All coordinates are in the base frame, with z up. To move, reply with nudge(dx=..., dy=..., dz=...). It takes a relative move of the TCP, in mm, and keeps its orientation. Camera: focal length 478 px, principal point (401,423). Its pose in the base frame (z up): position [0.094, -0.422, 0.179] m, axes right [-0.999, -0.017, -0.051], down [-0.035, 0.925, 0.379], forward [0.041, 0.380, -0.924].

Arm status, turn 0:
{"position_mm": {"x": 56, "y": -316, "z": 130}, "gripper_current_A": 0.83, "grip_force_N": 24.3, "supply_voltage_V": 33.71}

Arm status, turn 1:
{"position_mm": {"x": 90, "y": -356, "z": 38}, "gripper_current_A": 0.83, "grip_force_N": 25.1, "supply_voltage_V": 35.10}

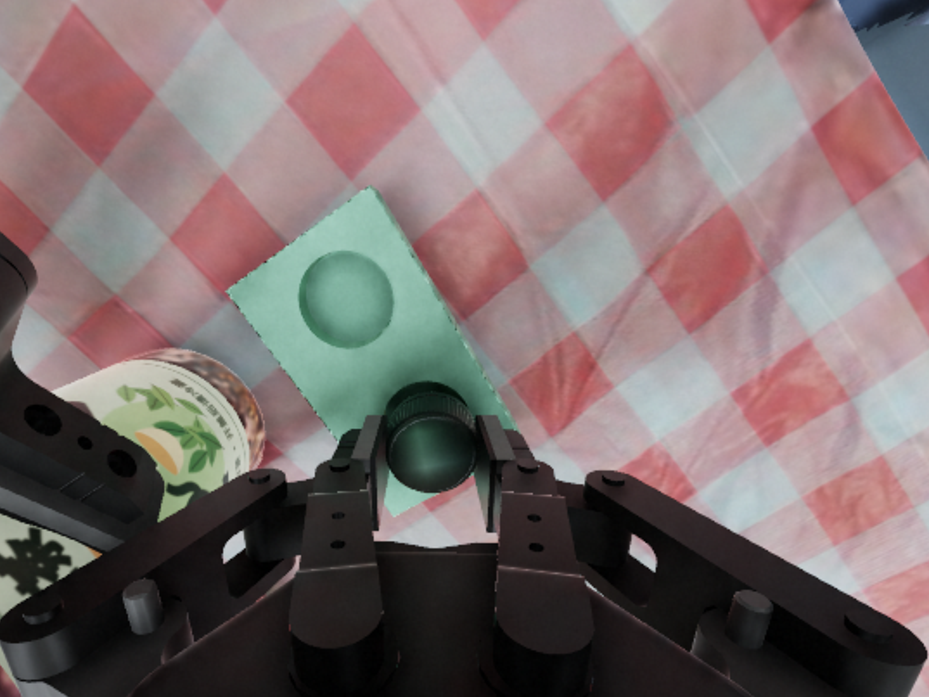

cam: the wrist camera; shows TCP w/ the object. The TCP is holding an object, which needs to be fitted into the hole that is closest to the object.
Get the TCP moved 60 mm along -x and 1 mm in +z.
nudge(dx=-60, dy=0, dz=1)
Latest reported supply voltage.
35.10 V
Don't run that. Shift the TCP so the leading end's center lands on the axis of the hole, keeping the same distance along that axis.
nudge(dx=2, dy=-2, dz=0)
